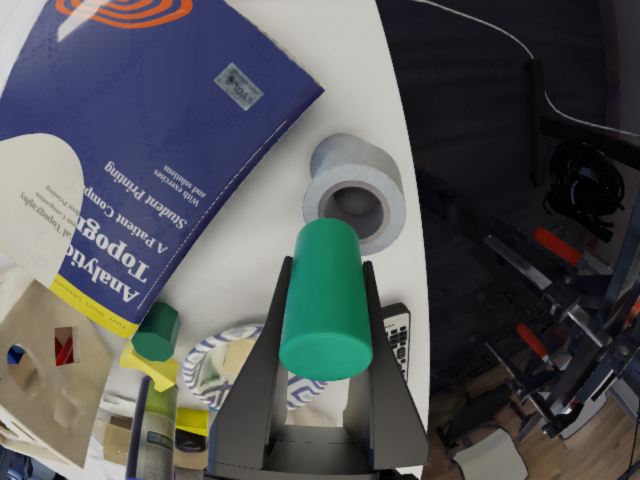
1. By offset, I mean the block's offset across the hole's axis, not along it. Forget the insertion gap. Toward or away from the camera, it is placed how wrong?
Too far away from the camera
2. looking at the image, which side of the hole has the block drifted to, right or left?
left
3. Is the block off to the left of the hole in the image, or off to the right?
It's off to the left.
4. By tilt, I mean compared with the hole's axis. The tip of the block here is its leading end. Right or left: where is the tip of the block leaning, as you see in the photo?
left
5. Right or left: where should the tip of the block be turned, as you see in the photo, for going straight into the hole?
right
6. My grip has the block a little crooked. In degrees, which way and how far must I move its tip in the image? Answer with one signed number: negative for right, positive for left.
-9°
